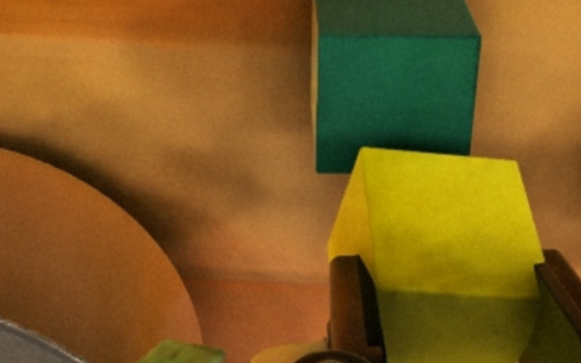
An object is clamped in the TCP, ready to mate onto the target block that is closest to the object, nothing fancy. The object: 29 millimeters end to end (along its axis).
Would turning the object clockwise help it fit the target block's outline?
No.
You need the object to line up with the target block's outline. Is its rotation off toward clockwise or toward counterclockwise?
It's off toward clockwise.
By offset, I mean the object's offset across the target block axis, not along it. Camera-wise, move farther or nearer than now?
Nearer
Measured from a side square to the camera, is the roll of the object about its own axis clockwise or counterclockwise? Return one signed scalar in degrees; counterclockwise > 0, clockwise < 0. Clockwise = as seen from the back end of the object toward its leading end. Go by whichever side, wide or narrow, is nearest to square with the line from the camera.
-22
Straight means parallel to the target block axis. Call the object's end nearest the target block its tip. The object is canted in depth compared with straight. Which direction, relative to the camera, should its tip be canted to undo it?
Away from the camera
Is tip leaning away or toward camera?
toward
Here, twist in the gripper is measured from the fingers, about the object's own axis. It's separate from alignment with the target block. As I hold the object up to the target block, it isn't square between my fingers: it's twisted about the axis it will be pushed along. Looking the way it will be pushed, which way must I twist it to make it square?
Counterclockwise
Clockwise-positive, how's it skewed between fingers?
+10°
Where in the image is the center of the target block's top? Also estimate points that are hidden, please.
(396, 107)
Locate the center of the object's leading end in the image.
(418, 203)
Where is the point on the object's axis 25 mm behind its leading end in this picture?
(439, 321)
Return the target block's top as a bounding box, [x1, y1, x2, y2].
[314, 35, 483, 175]
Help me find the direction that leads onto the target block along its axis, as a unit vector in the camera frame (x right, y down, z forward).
[-0.03, -0.44, 0.90]
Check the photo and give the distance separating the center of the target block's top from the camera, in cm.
17.9 cm
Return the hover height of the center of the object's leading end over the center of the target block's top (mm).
5.8 mm
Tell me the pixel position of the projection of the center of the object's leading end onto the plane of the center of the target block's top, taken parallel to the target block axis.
(414, 185)
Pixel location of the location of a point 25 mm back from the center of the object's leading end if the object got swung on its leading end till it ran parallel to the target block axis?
(438, 293)
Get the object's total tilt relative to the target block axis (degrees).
16°
